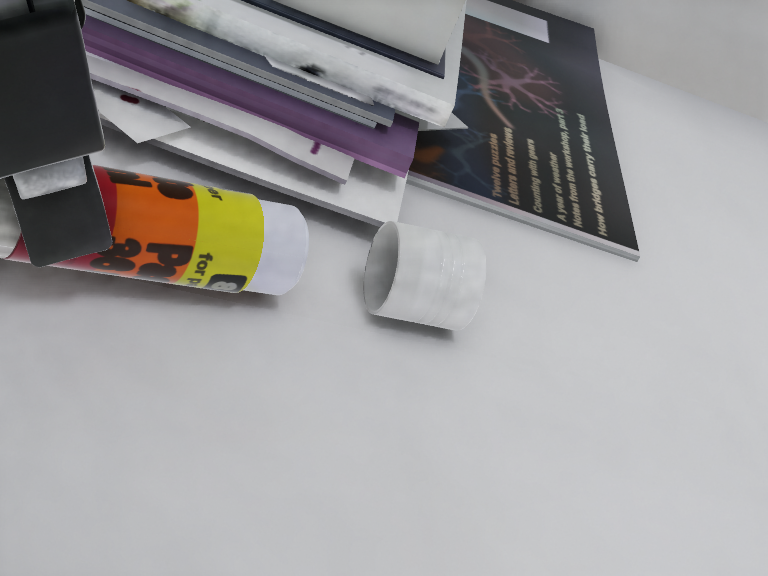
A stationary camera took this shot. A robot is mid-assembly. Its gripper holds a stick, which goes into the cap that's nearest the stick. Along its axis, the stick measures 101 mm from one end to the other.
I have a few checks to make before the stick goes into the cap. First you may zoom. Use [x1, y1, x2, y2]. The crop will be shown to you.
[40, 100, 440, 500]
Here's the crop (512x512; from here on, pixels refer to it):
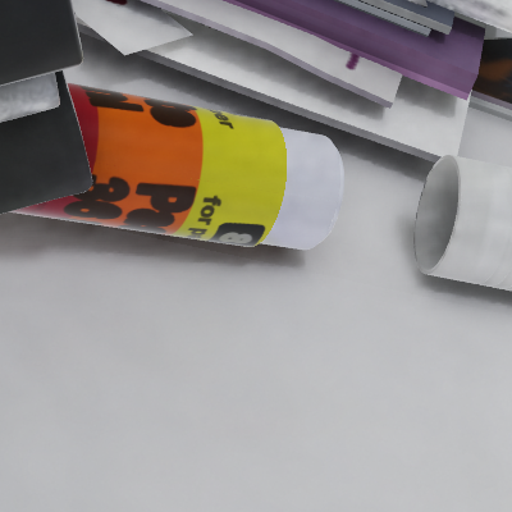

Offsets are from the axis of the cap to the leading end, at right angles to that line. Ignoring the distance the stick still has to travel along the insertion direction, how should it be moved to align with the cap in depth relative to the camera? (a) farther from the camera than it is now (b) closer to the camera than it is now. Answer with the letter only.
a

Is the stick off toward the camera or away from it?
toward

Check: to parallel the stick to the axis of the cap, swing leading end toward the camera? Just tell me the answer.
Yes

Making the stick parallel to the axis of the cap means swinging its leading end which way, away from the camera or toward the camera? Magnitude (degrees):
Toward, 10 degrees

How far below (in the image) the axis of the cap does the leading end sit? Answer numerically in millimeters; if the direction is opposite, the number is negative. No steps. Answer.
1

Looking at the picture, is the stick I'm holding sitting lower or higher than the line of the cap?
lower

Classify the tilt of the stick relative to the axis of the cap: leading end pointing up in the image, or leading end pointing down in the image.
Up

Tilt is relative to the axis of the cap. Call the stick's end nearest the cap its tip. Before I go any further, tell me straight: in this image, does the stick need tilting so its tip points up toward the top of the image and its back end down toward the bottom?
No
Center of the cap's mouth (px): [436, 214]
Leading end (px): [320, 193]
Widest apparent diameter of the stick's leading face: 105 px
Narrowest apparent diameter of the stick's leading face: 47 px
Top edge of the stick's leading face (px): [329, 141]
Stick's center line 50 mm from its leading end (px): [117, 160]
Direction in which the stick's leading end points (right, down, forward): [0.85, 0.13, 0.50]
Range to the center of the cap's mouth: 44.9 cm
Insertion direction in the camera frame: [0.92, 0.18, 0.34]
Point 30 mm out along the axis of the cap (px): [317, 190]
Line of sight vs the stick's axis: 64 degrees
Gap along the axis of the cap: 30 mm
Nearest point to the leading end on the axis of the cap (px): [319, 190]
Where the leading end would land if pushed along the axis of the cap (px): [438, 217]
